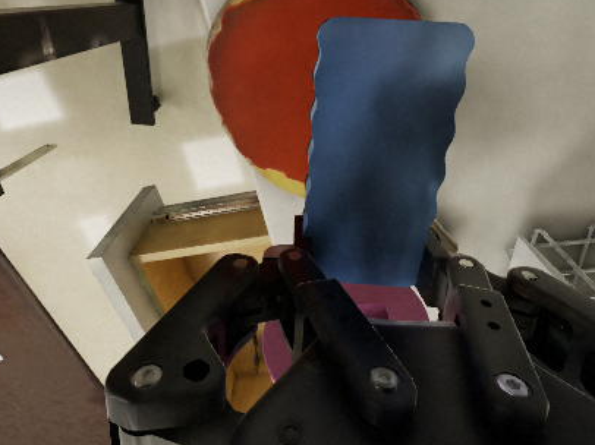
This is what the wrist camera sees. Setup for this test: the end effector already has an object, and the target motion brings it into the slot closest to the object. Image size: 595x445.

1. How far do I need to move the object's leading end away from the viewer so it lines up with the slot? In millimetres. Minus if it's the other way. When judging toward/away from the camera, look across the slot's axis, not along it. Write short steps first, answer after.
Leading end at (356, 269), slot at (342, 323)
Gap along the axis ≈ 60.7 mm
Pushed straight in, it lands at (373, 352)
Its miss has a component of 34.8 px toward the viewer
Scale that way ≈ 1.6 px/mm
Offset = 34.8 / 1.6 = 21.7 mm
Answer: 21.7
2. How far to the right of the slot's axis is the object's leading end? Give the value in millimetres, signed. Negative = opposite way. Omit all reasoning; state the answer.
13.4
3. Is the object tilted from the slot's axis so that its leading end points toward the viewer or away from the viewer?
Toward
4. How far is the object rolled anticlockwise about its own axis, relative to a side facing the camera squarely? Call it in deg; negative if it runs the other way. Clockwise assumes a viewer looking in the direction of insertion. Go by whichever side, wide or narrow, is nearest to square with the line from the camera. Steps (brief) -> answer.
Across its leading end, its midline runs from (305, 266) to (406, 273)
Square to the camera, that would run from (307, 259) to (408, 280)
So it's rolled about 12° anticlockwise
Answer: 12
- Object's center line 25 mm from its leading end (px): (362, 222)
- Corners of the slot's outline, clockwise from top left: (297, 311), (385, 301), (393, 336), (295, 346)
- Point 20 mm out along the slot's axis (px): (336, 300)
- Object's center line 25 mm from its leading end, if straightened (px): (347, 227)
